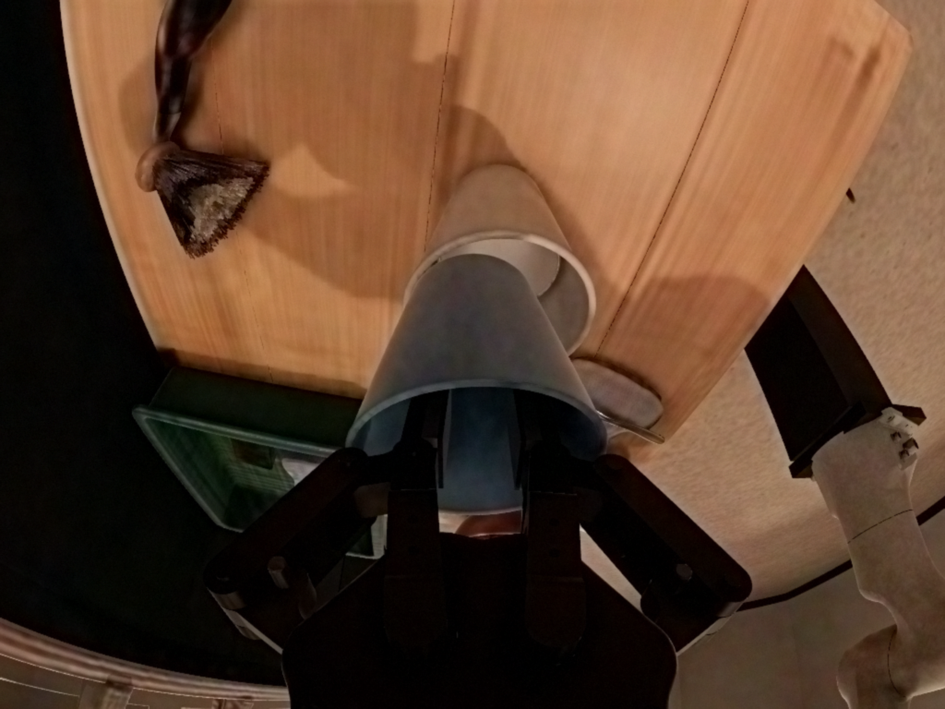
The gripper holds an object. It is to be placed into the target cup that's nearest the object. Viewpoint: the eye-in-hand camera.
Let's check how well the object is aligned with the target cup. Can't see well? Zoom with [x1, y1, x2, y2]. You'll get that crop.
[230, 50, 770, 590]
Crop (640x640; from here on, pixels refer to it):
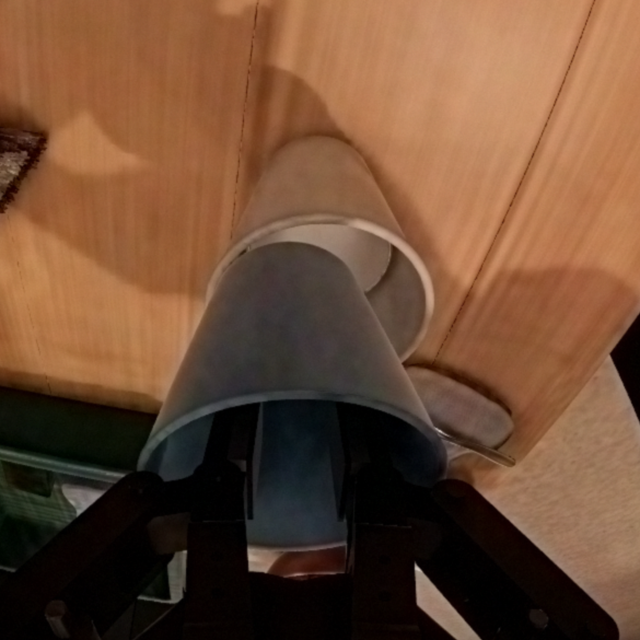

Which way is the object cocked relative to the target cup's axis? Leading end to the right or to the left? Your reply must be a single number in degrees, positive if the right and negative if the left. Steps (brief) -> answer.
Leading end at (287, 296)
50 mm back along its center line: (290, 404)
If it were straight, that would be at (281, 405)
The difference has a component of 9.1 px to the right
At about 3.34 px/mm, that's 9.1 / 3.34 = 2.7 mm
Its back end leans asin(2.7 / 50) = 3° that way, so its leading end points to the left
Final answer: -3

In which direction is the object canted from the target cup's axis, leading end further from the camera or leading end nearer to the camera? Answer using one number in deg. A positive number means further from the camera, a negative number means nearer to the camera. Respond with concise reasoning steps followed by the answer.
Leading end at (287, 296)
50 mm back along its center line: (290, 404)
If it were straight, that would be at (281, 405)
The difference has a component of 0.8 px nearer to the camera
At about 2.06 px/mm, that's 0.8 / 2.06 = 0.4 mm
Its back end leans asin(0.4 / 50) = 0° that way
Final answer: 0

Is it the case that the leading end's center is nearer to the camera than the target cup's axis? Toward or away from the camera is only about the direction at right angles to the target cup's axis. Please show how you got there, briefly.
Leading end at (287, 296), target cup at (319, 318)
Gap along the axis ≈ 6.5 mm
Pushed straight in, it lands at (287, 285)
Its miss has a component of 32.0 px nearer to the camera
Scale that way ≈ 1.97 px/mm
Offset = 32.0 / 1.97 = 16.2 mm
Final answer: yes
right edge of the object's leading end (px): (356, 295)
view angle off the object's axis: 40°
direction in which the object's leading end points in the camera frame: [-0.02, -0.73, 0.68]
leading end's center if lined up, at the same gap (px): (319, 329)
